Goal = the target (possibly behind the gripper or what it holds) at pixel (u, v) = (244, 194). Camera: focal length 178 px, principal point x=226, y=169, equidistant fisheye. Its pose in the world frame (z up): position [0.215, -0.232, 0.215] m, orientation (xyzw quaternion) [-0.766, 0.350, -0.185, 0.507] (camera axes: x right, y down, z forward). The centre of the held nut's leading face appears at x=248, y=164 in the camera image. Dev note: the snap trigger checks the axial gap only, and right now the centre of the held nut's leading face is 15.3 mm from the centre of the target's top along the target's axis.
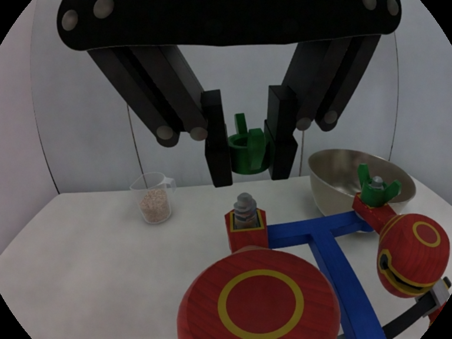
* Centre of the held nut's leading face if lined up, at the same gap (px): x=243, y=163
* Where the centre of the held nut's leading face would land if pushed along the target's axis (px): x=249, y=195
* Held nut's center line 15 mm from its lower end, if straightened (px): x=247, y=128
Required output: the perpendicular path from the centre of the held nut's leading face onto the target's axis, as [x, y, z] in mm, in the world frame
[-1.0, 1.9, 0.0]
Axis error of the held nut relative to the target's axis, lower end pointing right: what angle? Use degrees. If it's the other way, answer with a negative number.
1.8
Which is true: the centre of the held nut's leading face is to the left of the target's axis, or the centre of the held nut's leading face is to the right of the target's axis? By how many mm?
Right, 2.1 mm
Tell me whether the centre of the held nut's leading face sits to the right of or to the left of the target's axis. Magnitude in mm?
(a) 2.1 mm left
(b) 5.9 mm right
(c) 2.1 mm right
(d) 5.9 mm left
c
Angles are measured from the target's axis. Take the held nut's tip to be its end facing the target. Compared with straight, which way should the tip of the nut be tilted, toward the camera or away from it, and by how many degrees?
Toward the camera, 5.3°
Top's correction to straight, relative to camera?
5.3° away from the camera.
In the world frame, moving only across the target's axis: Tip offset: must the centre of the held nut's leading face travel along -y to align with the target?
No
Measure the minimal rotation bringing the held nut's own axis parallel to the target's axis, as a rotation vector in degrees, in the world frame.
[-2, 5, 0]
